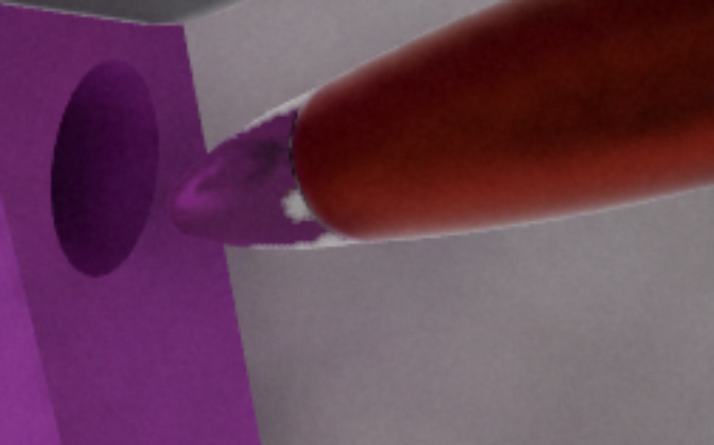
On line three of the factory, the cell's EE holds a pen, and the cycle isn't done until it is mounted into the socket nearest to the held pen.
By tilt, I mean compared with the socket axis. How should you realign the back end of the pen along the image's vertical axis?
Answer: Tilt it down
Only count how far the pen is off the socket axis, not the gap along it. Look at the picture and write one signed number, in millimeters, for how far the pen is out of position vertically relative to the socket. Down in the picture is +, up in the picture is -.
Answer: +2.0 mm
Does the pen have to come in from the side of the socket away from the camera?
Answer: Yes
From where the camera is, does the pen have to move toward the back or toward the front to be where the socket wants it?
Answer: front
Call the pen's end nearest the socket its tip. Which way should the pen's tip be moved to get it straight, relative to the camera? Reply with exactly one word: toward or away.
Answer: toward
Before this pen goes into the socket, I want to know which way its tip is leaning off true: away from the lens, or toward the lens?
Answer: Away from the lens
